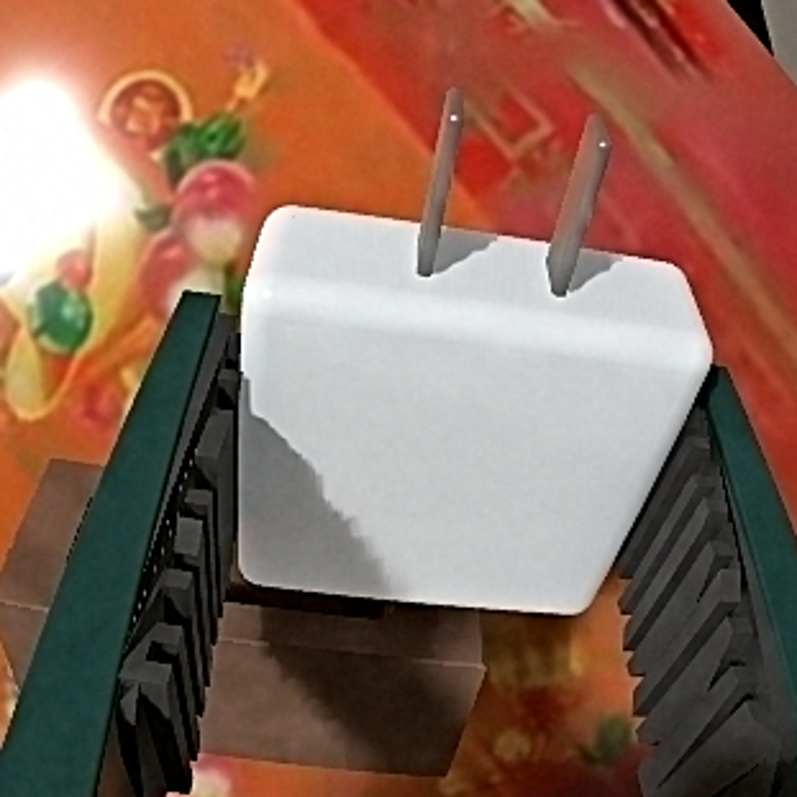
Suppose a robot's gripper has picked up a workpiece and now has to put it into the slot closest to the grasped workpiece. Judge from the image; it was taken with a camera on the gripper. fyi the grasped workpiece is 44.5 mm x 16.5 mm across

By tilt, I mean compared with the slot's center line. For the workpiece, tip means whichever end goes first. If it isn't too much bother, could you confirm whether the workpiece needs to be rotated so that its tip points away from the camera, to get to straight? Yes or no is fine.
No

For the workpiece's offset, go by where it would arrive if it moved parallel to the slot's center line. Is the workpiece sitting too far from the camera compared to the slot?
No

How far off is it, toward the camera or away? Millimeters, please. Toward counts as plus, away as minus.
+4.7 mm

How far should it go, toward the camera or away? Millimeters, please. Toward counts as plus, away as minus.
-4.7 mm

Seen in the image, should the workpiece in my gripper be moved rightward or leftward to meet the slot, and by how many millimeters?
Leftward, 24.3 mm
